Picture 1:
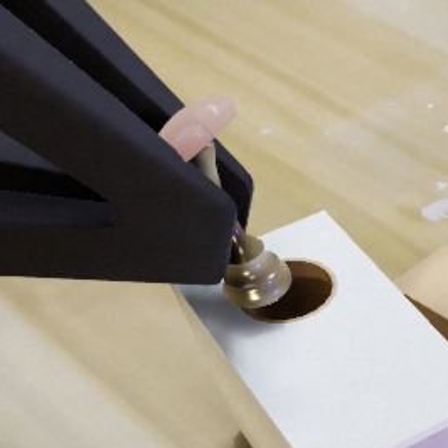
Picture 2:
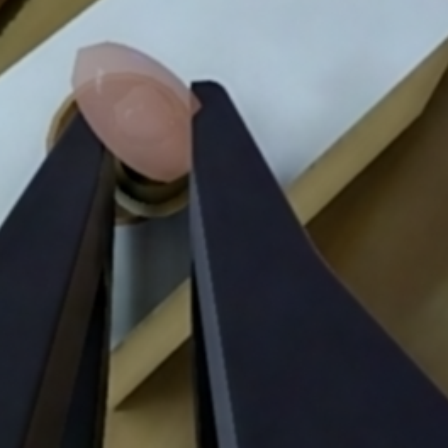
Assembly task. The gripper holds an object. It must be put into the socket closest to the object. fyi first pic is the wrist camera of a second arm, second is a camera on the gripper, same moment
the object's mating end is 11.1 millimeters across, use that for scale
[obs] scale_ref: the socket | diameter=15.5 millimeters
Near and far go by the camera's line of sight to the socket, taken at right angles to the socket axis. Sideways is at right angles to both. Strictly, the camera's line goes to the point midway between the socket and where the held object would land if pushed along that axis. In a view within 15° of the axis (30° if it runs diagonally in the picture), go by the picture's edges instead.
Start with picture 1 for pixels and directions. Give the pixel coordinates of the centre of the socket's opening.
(287, 289)
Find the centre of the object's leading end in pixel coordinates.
(259, 287)
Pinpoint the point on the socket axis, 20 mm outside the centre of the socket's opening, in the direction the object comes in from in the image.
(247, 171)
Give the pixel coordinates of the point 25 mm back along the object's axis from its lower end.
(184, 126)
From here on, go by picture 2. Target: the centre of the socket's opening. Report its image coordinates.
(121, 145)
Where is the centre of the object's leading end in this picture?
(154, 162)
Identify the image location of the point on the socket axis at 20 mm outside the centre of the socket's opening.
(110, 85)
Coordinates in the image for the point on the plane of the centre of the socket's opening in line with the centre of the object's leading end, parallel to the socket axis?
(155, 170)
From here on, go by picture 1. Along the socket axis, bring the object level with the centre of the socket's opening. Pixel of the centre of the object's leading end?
(266, 303)
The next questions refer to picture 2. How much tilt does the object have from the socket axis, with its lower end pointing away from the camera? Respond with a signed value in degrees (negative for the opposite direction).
5
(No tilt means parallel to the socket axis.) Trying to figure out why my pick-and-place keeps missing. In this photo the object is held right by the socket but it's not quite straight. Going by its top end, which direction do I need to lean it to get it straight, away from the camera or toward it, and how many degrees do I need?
Away from the camera, 5°
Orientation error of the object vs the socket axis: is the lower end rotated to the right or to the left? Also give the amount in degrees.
right, 1°
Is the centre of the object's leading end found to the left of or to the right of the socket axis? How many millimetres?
right, 3 mm
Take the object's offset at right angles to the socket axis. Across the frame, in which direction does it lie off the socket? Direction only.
right
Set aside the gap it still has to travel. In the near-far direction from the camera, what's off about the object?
It's too near the camera.
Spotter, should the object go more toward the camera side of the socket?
No
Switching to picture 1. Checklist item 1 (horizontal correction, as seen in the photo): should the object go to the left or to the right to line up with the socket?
Right
